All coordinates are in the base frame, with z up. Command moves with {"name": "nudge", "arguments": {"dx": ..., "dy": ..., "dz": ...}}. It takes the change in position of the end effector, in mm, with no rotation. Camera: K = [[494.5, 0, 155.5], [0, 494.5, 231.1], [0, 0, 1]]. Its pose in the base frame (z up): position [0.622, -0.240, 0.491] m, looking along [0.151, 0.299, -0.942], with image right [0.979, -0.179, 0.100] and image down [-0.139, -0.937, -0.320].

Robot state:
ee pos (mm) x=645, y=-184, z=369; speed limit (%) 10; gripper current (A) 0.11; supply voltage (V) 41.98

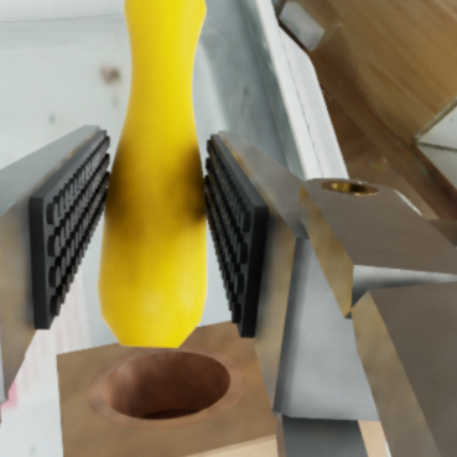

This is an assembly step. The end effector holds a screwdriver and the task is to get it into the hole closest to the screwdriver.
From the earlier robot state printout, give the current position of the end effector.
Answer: x=645, y=-184, z=369
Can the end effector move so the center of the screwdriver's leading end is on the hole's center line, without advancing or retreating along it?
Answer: {"name": "nudge", "arguments": {"dx": 3, "dy": 1, "dz": -1}}
